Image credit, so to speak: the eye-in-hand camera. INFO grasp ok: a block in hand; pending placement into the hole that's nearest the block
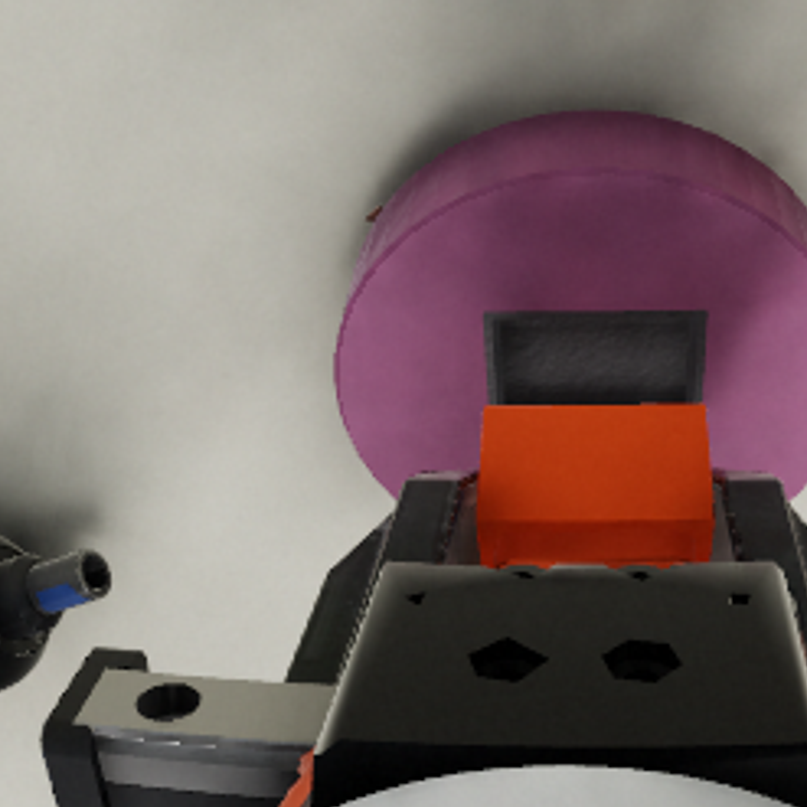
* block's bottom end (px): (595, 471)
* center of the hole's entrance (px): (595, 397)
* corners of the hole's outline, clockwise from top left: (491, 318), (698, 317), (690, 467), (501, 469)
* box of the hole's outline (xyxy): [491, 317, 698, 469]
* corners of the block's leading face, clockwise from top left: (483, 404), (705, 402), (694, 530), (496, 531)
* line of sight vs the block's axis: 53°
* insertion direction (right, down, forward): [0.00, -0.52, 0.86]
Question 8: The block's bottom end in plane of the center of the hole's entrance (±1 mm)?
no
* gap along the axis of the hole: 20 mm
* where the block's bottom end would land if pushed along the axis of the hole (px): (594, 386)
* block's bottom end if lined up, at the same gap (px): (596, 483)
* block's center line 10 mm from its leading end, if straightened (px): (595, 519)
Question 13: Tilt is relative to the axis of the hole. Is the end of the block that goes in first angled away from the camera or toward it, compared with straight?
toward
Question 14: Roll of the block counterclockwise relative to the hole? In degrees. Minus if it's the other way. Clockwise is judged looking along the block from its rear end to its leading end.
0
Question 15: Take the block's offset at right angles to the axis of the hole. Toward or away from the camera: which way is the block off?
Toward the camera
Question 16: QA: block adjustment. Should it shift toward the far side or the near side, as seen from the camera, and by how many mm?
Far side, 2 mm
